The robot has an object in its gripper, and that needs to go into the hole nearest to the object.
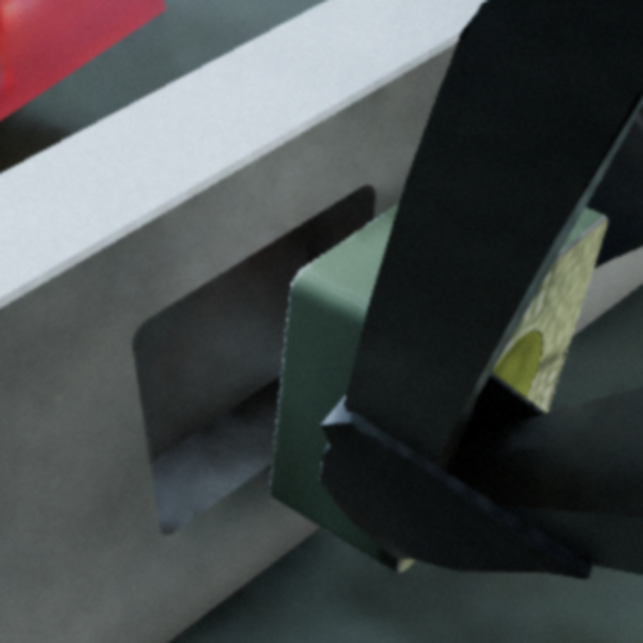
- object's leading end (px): (363, 331)
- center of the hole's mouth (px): (264, 368)
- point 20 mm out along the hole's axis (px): (376, 447)
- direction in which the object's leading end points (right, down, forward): [-0.72, -0.46, 0.53]
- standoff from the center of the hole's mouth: 5.3 mm
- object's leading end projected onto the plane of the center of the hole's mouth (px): (335, 313)

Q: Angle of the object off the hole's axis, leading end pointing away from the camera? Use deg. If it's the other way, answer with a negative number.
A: -5.9

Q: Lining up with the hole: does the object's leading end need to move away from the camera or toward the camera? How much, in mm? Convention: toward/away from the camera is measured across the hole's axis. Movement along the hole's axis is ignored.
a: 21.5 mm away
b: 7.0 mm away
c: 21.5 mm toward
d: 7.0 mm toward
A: d

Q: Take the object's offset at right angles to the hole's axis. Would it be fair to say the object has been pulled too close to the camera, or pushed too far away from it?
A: pushed

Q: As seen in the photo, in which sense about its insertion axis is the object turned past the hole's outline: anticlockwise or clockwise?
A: clockwise

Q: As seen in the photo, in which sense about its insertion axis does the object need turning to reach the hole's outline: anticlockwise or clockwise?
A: anticlockwise

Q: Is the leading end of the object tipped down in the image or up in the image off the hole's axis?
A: down

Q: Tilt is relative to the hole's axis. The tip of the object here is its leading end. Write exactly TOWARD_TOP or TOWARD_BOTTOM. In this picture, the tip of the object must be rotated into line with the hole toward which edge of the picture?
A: TOWARD_TOP
